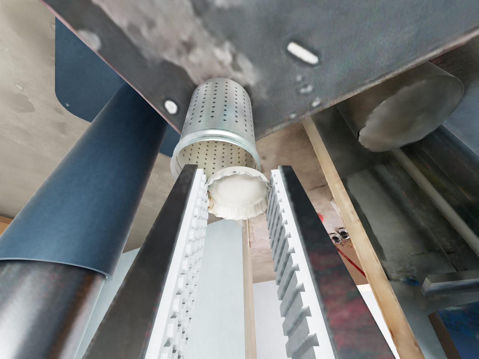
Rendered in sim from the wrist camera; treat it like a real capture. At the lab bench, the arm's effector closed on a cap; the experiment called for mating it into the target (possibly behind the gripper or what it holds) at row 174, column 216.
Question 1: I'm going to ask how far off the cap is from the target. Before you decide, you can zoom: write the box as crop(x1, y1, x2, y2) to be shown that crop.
crop(90, 60, 310, 280)
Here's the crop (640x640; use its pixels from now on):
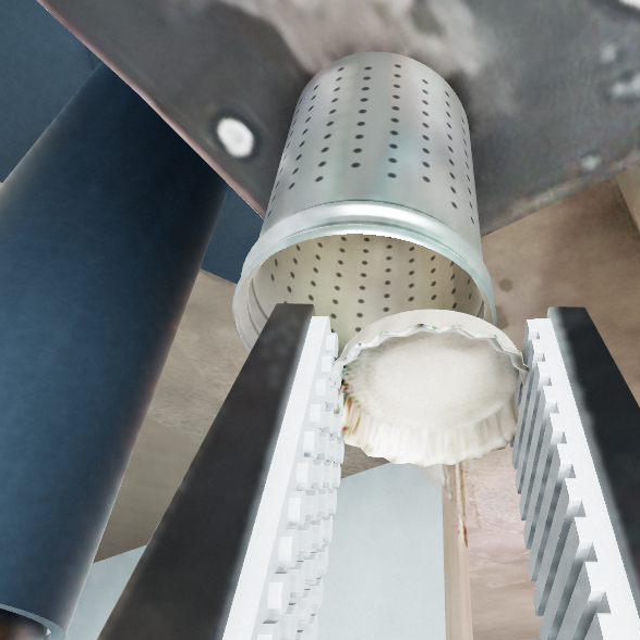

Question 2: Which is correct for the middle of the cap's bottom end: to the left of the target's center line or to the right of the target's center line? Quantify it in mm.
9.1 mm right

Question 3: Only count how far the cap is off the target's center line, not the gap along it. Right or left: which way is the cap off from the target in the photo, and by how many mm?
Right, 9.1 mm

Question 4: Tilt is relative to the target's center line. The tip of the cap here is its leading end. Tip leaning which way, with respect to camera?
Away from the camera.

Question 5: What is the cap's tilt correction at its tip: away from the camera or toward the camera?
The tip needs 4° toward the camera.
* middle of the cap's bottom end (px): [430, 372]
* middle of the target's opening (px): [367, 332]
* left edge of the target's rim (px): [238, 327]
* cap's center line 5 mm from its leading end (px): [430, 401]
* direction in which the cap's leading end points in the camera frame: [-0.01, -0.72, 0.69]
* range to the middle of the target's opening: 8.2 cm
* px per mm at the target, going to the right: 6.9
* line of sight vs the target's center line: 49 degrees
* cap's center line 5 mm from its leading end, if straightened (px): [430, 402]
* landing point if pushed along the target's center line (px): [429, 332]
